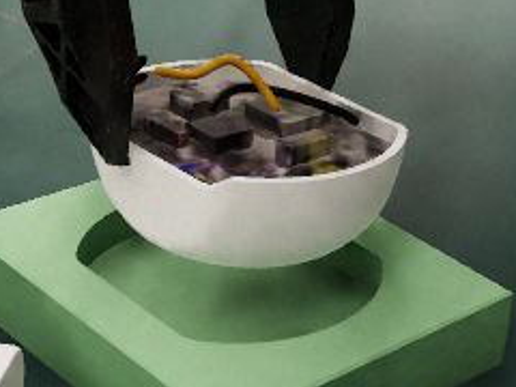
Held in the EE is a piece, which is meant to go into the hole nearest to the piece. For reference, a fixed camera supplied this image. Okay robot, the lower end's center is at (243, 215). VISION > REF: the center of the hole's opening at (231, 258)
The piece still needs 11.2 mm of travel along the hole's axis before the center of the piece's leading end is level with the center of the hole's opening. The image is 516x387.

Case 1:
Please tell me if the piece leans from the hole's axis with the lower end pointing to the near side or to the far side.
near side
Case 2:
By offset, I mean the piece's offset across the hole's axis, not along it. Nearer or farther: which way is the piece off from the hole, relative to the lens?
Farther
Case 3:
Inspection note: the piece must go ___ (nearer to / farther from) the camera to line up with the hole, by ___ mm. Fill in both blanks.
Nearer to, 3.9 mm
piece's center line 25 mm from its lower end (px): (248, 128)
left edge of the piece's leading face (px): (124, 208)
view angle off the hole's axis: 59.5°
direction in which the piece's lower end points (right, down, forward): [-0.10, 0.87, 0.48]
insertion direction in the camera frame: [-0.10, 0.85, 0.52]
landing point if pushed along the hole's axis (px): (241, 251)
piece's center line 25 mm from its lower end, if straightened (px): (247, 130)
